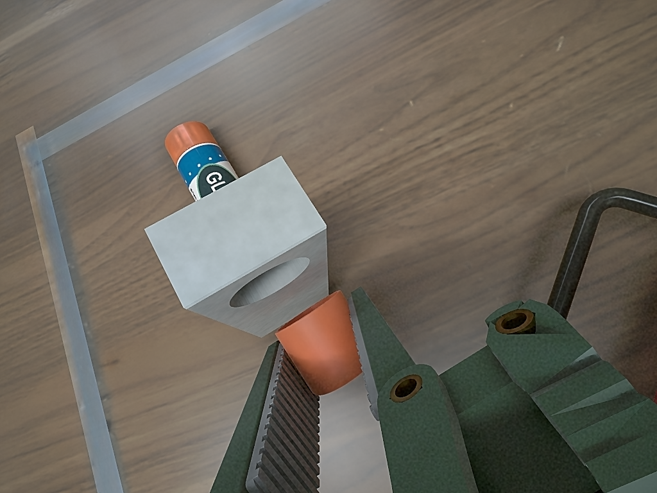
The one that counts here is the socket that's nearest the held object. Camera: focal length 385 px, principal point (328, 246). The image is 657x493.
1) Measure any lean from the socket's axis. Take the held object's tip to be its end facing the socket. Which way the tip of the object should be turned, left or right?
It should be turned to the right.
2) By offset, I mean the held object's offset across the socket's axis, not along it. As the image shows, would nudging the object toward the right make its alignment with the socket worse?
Yes
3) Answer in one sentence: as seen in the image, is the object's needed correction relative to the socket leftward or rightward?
Its needed correction is leftward.
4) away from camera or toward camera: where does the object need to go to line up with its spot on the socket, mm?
toward camera, 18.1 mm
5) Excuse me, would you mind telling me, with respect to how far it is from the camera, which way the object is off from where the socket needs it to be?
Too far from the camera
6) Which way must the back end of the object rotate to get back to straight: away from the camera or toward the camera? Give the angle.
Toward the camera, 12°
